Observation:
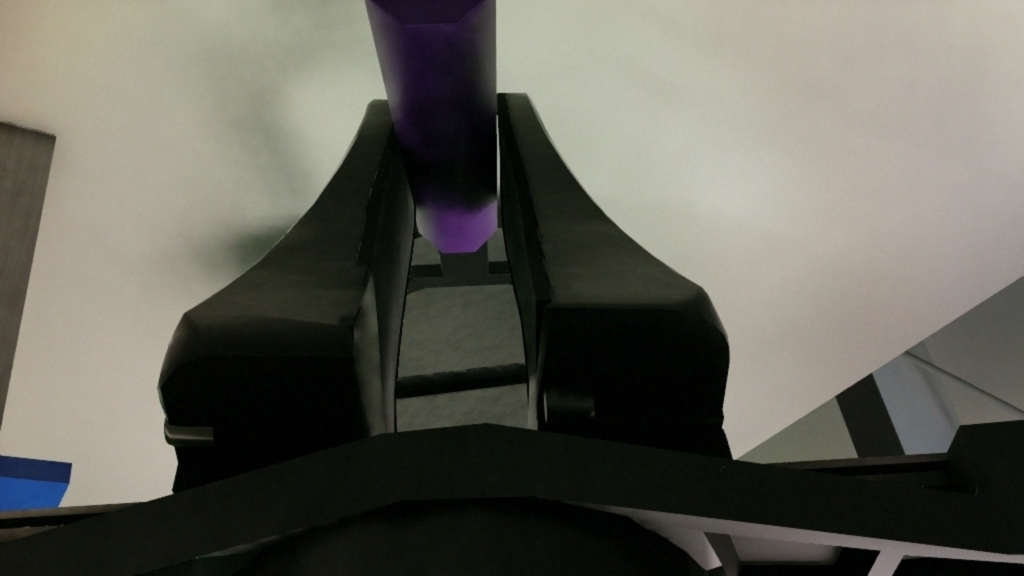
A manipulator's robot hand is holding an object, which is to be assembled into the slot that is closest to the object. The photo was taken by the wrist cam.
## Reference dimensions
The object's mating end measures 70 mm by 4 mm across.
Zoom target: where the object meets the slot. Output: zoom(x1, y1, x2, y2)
zoom(160, 0, 700, 540)
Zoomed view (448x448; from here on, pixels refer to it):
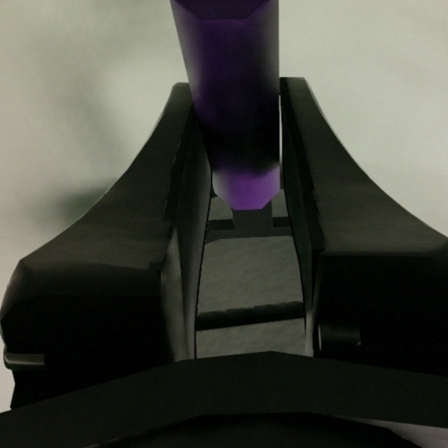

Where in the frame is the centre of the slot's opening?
(264, 313)

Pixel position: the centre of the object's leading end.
(259, 279)

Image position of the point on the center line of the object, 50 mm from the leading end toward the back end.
(255, 245)

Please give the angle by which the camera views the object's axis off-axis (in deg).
13.7 degrees

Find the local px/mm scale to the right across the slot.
2.5

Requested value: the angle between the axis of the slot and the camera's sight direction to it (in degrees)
16.6 degrees

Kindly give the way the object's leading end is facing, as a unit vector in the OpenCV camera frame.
[-0.01, 0.28, 0.96]

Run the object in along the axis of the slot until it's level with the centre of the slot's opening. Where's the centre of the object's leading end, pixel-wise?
(259, 283)

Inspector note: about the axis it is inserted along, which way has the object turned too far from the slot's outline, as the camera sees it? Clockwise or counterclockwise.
clockwise

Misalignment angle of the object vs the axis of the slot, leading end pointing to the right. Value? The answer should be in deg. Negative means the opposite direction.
0.6

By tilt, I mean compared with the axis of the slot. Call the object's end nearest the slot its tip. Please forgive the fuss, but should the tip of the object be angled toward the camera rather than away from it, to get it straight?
Yes

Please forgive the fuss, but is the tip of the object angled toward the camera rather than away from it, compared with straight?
No

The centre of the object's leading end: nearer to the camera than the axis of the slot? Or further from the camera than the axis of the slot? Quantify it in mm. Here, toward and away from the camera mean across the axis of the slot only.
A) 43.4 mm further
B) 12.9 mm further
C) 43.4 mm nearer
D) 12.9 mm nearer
B

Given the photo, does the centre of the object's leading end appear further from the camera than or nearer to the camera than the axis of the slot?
further
